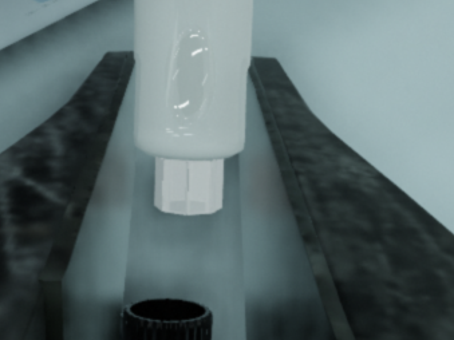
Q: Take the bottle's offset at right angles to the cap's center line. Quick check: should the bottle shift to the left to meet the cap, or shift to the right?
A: It should shift to the left.
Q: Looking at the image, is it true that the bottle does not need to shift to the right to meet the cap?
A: Yes
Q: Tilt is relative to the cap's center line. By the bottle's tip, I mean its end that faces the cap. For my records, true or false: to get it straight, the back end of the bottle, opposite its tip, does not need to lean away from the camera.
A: False
